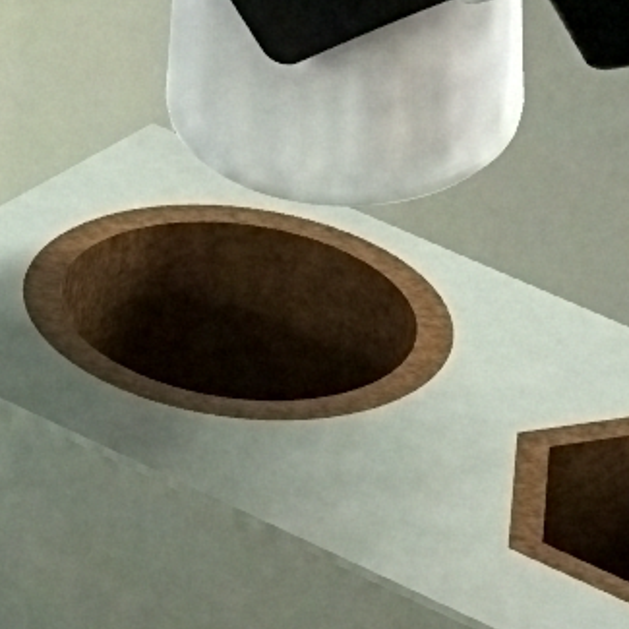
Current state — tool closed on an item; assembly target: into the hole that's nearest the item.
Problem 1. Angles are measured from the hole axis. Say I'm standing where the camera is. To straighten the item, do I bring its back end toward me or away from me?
Away

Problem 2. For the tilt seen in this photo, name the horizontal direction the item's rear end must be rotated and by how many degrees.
Right, 6°

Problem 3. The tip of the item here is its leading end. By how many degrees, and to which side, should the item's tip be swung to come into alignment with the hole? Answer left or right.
6 degrees, left

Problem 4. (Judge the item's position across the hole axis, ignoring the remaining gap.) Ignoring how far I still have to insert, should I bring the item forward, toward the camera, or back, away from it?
I should bring it forward.

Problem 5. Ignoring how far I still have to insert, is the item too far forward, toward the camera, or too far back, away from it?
It's too far back.

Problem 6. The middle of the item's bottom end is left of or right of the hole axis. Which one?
Right

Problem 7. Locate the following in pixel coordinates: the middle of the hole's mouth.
[238, 308]

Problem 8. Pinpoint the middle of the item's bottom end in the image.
[343, 117]

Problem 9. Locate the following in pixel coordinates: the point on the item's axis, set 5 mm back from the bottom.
[344, 74]

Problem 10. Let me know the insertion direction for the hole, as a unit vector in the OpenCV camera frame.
[-0.10, 0.84, 0.54]

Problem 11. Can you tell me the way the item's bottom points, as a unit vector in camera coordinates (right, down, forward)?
[0.01, 0.78, 0.62]

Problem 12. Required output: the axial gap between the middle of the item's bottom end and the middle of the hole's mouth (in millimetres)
22.0 mm

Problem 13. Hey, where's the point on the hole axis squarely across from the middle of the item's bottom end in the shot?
[264, 115]

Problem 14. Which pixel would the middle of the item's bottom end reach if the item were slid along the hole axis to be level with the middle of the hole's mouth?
[315, 310]
